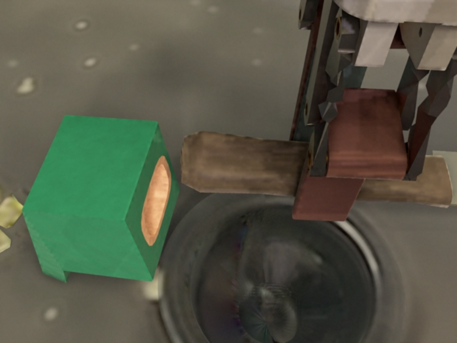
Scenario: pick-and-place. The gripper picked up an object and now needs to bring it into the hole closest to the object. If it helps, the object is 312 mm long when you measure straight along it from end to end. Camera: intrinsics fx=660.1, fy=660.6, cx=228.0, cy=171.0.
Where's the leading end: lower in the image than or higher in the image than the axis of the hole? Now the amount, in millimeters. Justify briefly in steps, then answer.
Leading end at (180, 159), hole at (157, 200)
Gap along the axis ≈ 7.9 mm
Pushed straight in, it lands at (161, 157)
Its miss has a component of 43.1 px toward the top of the picture
Scale that way ≈ 2.54 px/mm
Offset = 43.1 / 2.54 = 17.0 mm
Answer: 17.0 mm higher
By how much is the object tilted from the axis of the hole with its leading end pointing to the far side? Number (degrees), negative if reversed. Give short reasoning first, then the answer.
If it were straight, the object would be seen about 73° from end-on
It's seen about 91° from end-on
Its back end leans 91 - 73 = 18° to the far side, so its leading end points to the near side
Answer: -18
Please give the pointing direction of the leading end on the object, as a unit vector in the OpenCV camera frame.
[-0.99, -0.08, -0.09]
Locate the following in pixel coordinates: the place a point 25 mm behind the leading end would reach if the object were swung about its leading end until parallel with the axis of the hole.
(242, 164)
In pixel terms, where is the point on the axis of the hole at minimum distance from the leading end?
(176, 202)
